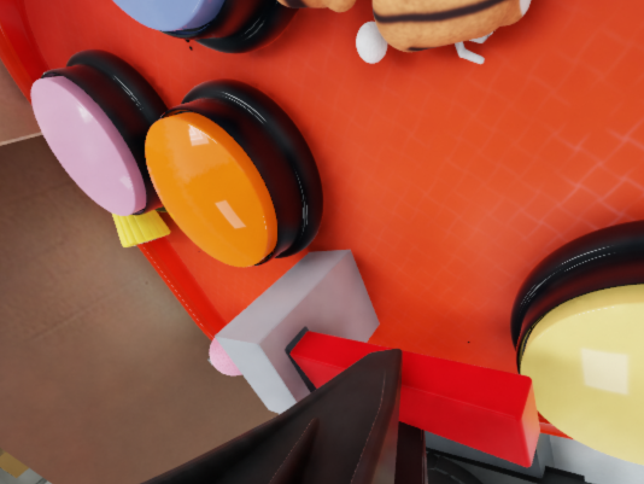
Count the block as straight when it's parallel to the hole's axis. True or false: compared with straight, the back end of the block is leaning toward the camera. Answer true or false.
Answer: true
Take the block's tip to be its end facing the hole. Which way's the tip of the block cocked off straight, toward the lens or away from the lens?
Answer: Away
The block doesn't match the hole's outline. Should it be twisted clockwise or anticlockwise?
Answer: clockwise
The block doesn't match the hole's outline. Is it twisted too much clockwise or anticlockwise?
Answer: anticlockwise
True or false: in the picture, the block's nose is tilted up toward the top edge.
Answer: True
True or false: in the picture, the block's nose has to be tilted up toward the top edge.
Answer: False
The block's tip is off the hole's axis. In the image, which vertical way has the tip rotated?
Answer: Up
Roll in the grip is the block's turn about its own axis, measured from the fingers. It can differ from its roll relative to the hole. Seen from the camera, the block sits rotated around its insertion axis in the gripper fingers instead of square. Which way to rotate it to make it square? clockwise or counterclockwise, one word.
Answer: clockwise
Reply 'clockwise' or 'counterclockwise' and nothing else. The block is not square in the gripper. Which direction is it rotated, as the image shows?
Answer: counterclockwise
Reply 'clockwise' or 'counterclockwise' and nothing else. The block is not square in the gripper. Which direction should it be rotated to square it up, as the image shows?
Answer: clockwise
